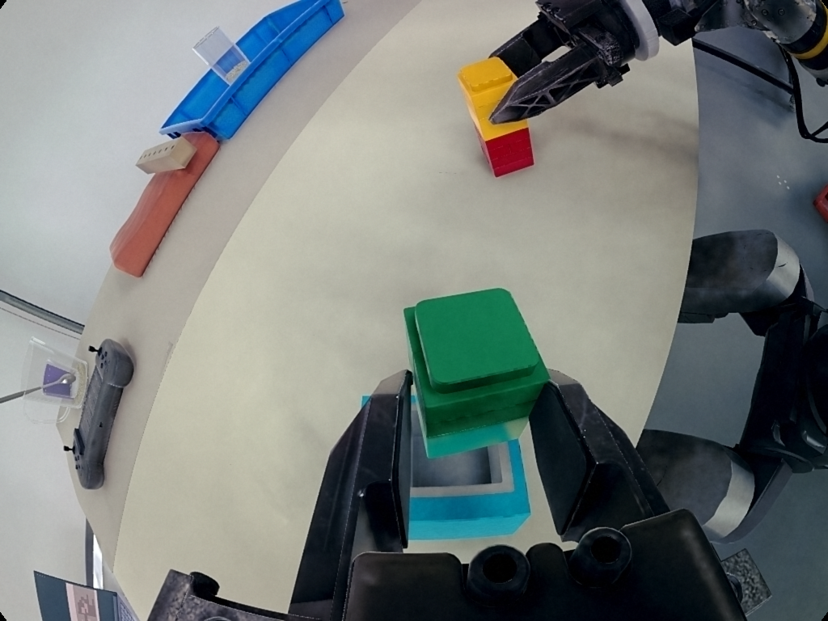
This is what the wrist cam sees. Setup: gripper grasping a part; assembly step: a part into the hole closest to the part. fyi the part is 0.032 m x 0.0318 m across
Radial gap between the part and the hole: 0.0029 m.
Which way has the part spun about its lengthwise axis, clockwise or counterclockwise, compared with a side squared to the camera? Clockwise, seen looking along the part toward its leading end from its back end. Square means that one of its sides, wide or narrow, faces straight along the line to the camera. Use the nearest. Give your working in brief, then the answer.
Across its leading end, its midline runs from (418, 416) to (507, 397)
Square to the camera, that would run from (419, 400) to (509, 413)
So it's rolled about 22° counterclockwise
So: counterclockwise

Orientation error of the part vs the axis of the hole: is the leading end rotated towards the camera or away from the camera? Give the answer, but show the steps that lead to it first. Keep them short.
Leading end at (463, 407)
30 mm back along its center line: (471, 360)
If it were straight, that would be at (470, 349)
The difference has a component of 9.6 px towards the camera
At about 2.67 px/mm, that's 9.6 / 2.67 = 3.6 mm
Its back end leans asin(3.6 / 30) = 7° that way, so its leading end points away from the camera
So: away

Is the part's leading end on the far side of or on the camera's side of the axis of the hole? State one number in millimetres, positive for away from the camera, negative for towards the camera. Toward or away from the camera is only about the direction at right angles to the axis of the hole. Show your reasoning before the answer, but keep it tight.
Leading end at (463, 407), hole at (454, 445)
Gap along the axis ≈ 33.4 mm
Pushed straight in, it lands at (458, 449)
Its miss has a component of 3.4 px towards the camera
Scale that way ≈ 2.07 px/mm
Offset = 3.4 / 2.07 = 1.6 mm
So: -1.6

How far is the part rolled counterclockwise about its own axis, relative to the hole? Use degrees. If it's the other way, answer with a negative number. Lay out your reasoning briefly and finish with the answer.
Across its leading end, its midline runs from (418, 416) to (507, 397)
Matched to the hole, that would run from (418, 409) to (508, 404)
So it's rolled about 10° counterclockwise
So: 10
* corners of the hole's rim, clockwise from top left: (410, 410), (492, 407), (503, 482), (409, 487)
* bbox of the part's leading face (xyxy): [410, 361, 521, 459]
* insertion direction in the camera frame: [0.05, 0.75, 0.66]
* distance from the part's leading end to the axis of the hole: 2.7 mm
